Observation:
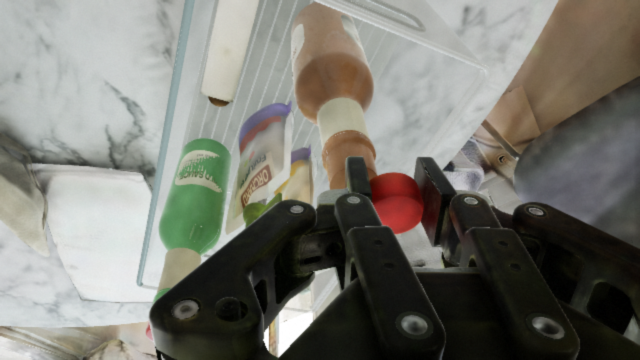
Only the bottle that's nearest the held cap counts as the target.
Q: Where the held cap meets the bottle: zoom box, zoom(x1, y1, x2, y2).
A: zoom(280, 50, 500, 270)
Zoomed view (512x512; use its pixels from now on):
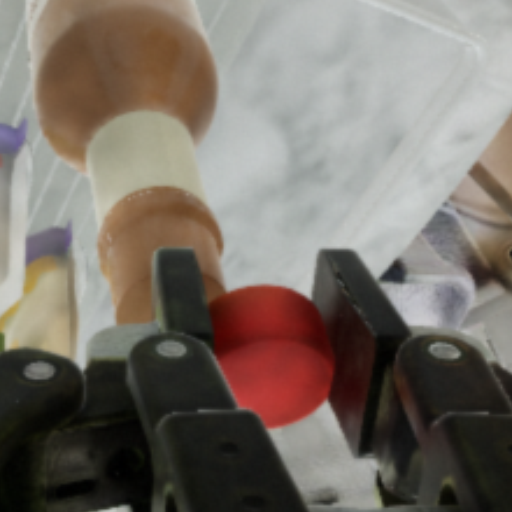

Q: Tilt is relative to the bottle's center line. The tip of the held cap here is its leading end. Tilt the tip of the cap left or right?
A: Left

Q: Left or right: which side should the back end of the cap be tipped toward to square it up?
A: Right

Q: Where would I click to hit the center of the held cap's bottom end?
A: (254, 335)

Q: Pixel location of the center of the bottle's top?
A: (172, 314)

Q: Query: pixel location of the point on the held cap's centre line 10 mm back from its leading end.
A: (261, 376)

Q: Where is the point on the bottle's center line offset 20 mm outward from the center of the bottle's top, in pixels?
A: (186, 390)

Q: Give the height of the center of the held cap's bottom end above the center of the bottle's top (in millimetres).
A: 11.7 mm

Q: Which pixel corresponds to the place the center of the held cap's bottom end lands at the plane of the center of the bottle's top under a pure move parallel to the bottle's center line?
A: (243, 293)

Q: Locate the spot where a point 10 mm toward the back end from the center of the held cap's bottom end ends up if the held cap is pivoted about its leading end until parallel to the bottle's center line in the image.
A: (265, 375)
